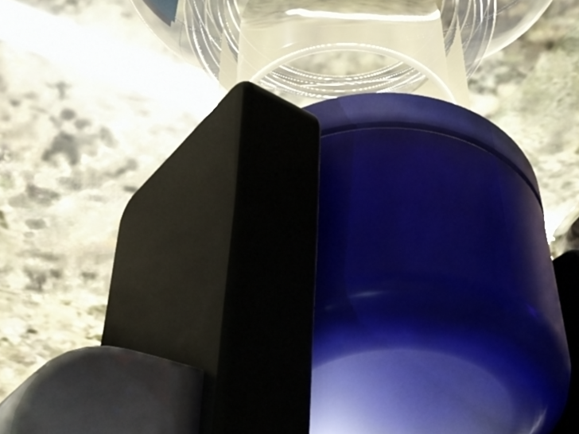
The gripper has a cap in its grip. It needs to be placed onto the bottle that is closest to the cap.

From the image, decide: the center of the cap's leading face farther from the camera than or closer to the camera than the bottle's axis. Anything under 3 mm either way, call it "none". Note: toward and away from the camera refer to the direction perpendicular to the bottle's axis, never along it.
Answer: none
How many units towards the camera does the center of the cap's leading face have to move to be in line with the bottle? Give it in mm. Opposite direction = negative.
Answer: +1.9
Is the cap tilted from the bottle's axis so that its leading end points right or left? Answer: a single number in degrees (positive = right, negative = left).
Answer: -1
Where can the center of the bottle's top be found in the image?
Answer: (344, 138)
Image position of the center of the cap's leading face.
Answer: (375, 216)
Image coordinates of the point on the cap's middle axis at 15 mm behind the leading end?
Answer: (384, 342)
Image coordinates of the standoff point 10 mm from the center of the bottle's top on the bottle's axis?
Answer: (346, 211)
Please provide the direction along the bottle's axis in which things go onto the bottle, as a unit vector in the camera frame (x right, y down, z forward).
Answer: [-0.03, -0.73, 0.68]
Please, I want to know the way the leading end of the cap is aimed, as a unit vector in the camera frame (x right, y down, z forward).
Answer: [-0.04, -0.74, 0.68]
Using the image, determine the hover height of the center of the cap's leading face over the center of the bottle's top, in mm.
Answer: 8.9
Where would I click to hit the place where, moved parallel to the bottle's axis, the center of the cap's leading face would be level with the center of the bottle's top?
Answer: (372, 152)
